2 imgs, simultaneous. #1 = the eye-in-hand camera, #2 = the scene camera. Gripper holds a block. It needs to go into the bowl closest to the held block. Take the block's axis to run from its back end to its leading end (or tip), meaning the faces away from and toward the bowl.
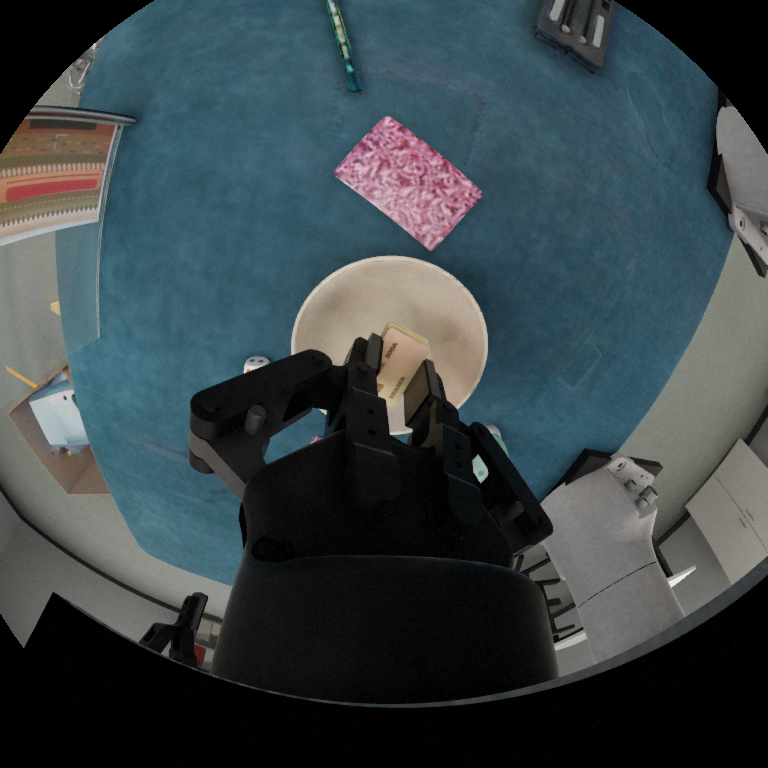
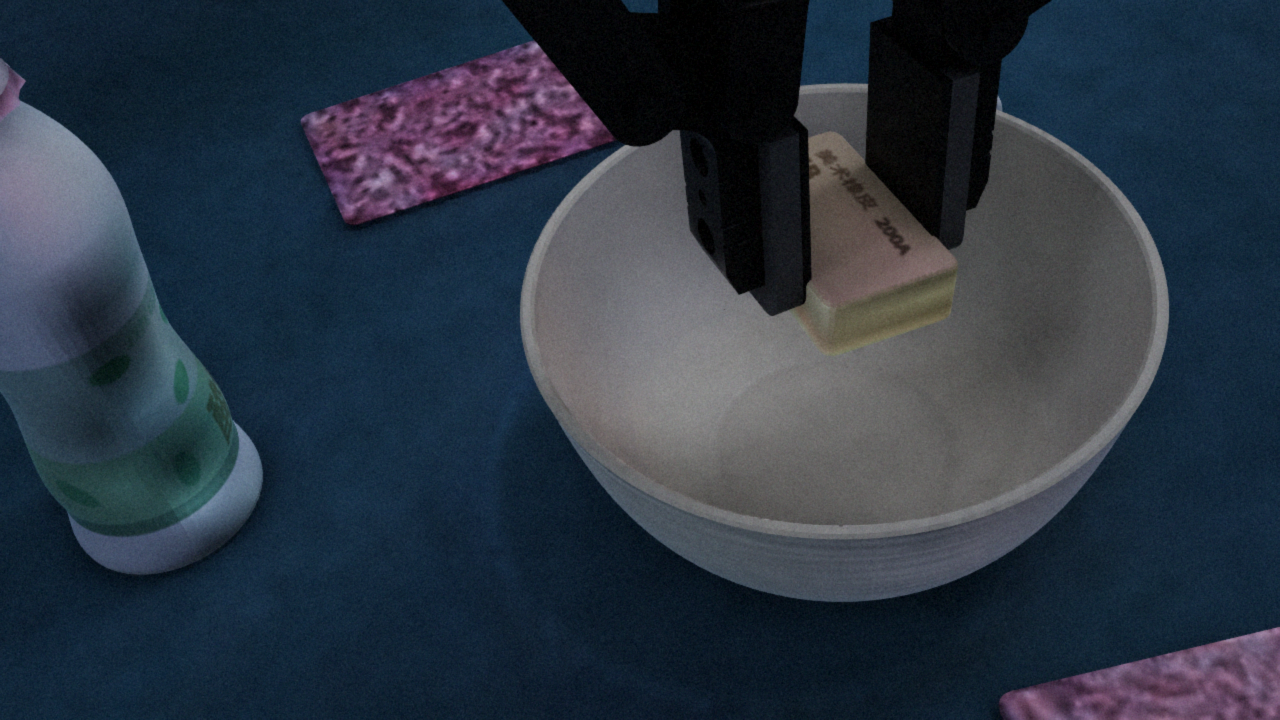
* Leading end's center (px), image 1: [391, 360]
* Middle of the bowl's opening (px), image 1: [390, 358]
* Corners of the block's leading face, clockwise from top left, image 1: [389, 318], [430, 339], [393, 397], [356, 380]
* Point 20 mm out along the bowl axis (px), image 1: [392, 375]
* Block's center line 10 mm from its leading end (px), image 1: [392, 368]
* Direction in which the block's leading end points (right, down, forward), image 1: [0.01, -0.49, 0.87]
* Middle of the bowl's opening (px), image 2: [833, 274]
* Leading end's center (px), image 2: [830, 265]
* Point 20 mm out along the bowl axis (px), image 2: [833, 190]
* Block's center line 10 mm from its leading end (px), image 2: [833, 224]
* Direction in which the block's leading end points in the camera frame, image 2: [0.05, 0.68, 0.73]
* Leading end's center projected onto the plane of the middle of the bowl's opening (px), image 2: [830, 275]
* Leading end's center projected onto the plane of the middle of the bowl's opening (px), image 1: [391, 358]
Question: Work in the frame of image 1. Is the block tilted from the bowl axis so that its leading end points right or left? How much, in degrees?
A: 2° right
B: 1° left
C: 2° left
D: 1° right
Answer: A
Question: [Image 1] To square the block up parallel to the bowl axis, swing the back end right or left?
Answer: Right
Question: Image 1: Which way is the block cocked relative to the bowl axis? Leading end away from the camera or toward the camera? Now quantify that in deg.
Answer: Away, 2°
